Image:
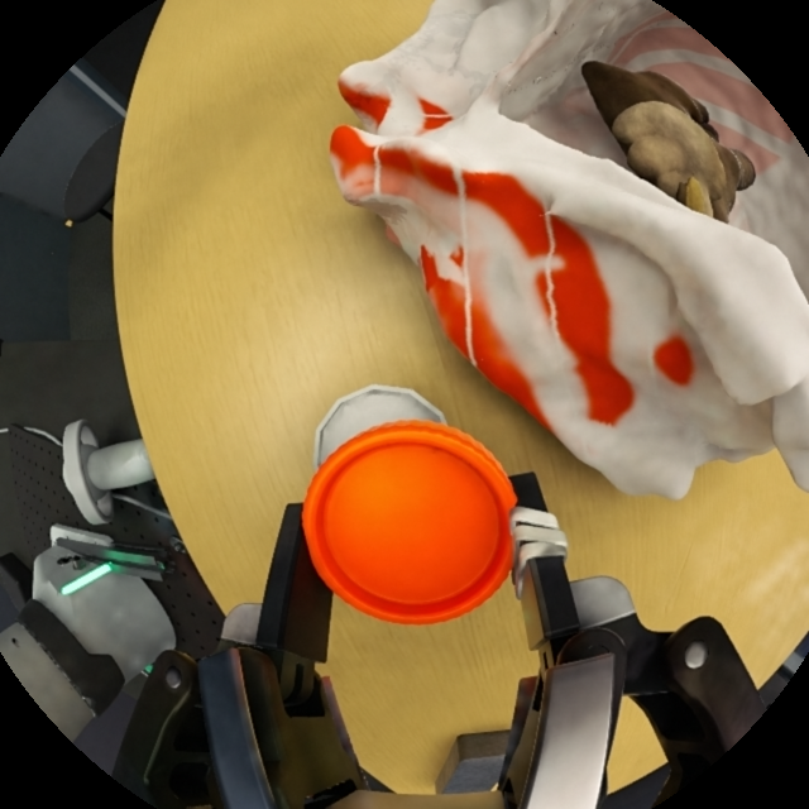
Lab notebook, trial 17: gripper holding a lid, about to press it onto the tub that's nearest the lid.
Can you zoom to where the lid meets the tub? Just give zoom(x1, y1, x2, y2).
zoom(180, 330, 510, 660)
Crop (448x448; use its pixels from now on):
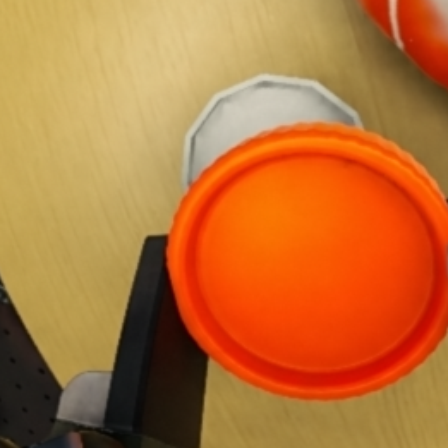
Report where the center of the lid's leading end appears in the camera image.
(316, 262)
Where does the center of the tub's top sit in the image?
(276, 173)
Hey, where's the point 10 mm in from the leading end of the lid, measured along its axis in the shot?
(309, 284)
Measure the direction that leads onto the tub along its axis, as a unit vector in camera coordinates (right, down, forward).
[0.01, -0.06, 1.00]
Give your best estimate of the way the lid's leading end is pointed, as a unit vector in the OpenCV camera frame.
[0.13, -0.02, 0.99]
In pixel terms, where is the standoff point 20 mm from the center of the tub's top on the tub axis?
(268, 197)
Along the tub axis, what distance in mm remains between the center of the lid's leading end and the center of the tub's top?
Unclear when looking along the axis: about 14 to 25 mm. A side view would help.
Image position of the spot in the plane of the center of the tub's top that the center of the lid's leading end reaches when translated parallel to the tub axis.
(315, 221)
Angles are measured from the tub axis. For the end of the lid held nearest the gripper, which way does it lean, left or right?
left
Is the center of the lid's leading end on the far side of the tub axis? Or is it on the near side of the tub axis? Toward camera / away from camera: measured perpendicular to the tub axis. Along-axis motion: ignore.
far side
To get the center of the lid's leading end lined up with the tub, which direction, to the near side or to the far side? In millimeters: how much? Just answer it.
near side, 10 mm
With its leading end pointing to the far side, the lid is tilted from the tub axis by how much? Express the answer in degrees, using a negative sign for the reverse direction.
1
